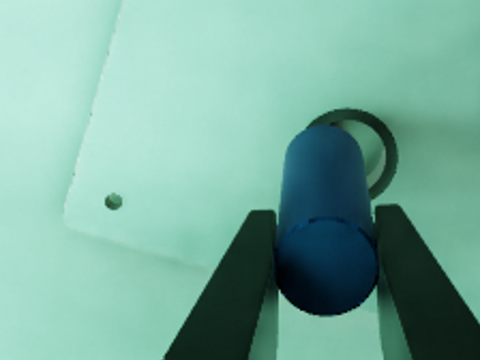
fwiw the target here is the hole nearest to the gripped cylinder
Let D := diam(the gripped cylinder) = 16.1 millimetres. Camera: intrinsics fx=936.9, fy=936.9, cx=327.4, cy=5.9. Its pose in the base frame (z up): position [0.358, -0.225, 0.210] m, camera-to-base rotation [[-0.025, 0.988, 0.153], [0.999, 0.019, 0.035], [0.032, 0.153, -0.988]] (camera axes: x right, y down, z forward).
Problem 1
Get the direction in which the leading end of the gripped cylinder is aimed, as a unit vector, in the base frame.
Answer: [-0.01, 0.02, -1.00]

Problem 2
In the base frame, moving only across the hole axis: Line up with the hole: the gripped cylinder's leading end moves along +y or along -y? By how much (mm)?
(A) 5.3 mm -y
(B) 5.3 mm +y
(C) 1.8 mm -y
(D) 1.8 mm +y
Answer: B

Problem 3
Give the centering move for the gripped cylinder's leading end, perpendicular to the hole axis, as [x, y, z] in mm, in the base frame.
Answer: [2.9, 5.3, 0.0]

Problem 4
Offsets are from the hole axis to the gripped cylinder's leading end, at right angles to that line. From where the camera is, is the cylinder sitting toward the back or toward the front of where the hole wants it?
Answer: front

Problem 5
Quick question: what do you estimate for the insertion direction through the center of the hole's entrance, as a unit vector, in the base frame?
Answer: [0.00, 0.00, -1.00]

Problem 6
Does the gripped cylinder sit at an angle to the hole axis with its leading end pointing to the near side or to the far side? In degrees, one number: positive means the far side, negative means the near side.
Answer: 0

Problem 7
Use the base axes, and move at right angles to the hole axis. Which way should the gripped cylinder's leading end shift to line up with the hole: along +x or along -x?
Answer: +x

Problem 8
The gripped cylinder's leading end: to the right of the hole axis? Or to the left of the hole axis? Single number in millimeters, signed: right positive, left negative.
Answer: -4.8

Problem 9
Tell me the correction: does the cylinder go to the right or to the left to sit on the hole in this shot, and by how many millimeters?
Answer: To the right, 4.8 millimeters
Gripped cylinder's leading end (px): [323, 162]
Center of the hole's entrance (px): [346, 158]
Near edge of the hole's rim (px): [341, 119]
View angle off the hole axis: 18°
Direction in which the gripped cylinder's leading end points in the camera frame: [-0.01, -0.16, 0.99]
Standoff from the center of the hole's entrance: 11.9 mm
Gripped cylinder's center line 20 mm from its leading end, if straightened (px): [326, 197]
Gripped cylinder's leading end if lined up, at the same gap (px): [349, 176]
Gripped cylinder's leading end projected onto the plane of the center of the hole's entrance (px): [322, 144]
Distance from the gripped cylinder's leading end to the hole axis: 6.0 mm
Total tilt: 1°
